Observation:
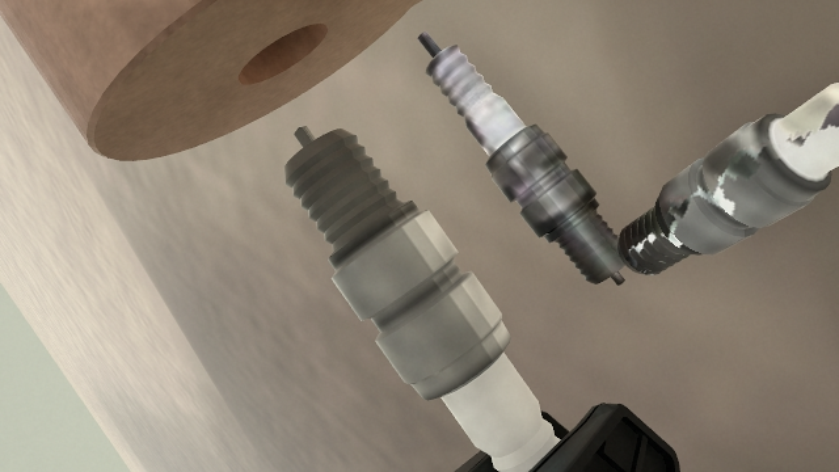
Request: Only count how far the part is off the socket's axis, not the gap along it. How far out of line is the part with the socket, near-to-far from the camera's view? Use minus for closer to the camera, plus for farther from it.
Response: +4.2 mm

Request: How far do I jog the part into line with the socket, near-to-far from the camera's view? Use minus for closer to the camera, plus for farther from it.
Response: -4.2 mm

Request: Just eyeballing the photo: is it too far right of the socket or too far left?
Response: It's too far left.

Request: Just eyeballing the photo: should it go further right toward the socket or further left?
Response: It should go further right.

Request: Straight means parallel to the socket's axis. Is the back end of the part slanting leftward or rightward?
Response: It slants rightward.

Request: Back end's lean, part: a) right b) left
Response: a

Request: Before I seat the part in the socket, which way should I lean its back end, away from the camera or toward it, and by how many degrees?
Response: Away from the camera, by 5 degrees.

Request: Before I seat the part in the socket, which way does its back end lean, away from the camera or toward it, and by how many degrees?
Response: Toward the camera, by 5 degrees.

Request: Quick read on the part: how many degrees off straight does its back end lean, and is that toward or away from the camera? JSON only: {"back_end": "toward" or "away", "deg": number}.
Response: {"back_end": "toward", "deg": 5}
